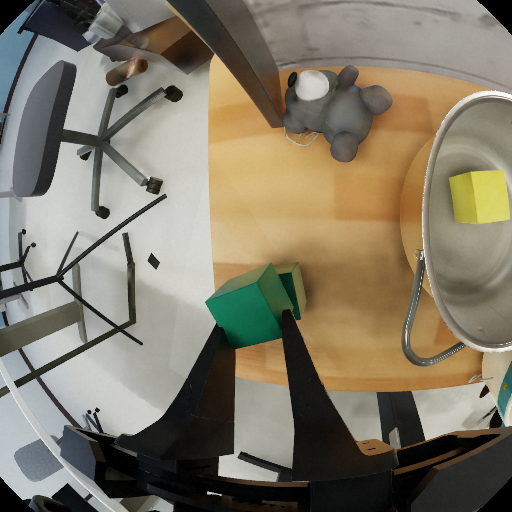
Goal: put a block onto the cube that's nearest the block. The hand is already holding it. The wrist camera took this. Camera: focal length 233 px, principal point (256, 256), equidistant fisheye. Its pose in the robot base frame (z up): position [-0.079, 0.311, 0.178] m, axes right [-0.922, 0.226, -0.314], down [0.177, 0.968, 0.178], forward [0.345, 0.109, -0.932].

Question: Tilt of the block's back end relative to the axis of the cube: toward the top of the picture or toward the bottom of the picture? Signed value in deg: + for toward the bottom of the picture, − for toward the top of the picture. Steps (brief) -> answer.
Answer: Leading end at (260, 293)
20 mm back along its center line: (249, 310)
If it were straight, that would be at (248, 307)
The difference has a component of 3.5 px toward the bottom of the picture
At about 1.86 px/mm, that's 3.5 / 1.86 = 1.9 mm
Its back end leans asin(1.9 / 20) = 5° that way, so its leading end points toward the top of the picture
So: 5

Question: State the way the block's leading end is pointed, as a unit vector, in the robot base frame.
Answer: [0.01, -0.10, -0.99]

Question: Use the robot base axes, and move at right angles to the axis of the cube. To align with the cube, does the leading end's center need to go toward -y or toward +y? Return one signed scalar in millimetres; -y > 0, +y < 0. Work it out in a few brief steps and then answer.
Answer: Move to the right ≈ 5.9 mm, along [-0.97, 0.24, 0.00]
Move toward the bottom of the picture ≈ 4.9 mm, along [0.24, 0.97, 0.00]
y: 5.9 × 0.24 + 4.9 × 0.97 = 6.2 mm
So: -6.2

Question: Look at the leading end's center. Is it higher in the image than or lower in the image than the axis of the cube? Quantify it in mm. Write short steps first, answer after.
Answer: Leading end at (260, 293), cube at (272, 300)
Gap along the axis ≈ 4.2 mm
Pushed straight on, it lands at (262, 291)
Its miss has a component of 7.9 px toward the top of the picture
Scale that way ≈ 1.61 px/mm
Offset = 7.9 / 1.61 = 4.9 mm
So: Higher, 4.9 mm

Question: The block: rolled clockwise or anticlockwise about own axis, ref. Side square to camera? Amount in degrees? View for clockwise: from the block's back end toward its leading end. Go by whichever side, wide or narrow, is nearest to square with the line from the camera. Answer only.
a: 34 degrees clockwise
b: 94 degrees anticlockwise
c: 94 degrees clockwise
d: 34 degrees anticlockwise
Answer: a

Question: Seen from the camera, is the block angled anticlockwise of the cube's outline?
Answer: Yes

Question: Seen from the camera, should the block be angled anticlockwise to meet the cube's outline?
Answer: No

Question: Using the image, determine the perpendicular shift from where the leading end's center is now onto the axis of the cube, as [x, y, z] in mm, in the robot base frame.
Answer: [-4.5, 6.2, 0.0]

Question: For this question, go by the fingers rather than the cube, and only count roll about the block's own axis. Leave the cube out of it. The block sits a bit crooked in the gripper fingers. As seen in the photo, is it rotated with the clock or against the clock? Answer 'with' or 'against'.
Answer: against

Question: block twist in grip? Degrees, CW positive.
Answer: -11°

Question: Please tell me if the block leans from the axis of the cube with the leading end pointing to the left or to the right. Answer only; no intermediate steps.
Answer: Left

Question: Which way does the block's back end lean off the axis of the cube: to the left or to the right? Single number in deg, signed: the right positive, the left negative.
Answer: 2

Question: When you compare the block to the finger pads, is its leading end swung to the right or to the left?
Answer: Right

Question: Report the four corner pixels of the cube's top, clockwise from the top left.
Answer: (243, 279), (291, 272), (301, 320), (254, 324)

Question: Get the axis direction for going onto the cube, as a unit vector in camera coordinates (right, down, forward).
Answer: [0.31, -0.18, 0.93]

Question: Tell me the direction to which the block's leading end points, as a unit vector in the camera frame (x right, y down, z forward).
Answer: [0.28, -0.27, 0.92]

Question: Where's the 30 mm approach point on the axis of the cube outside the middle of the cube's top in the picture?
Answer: (255, 322)
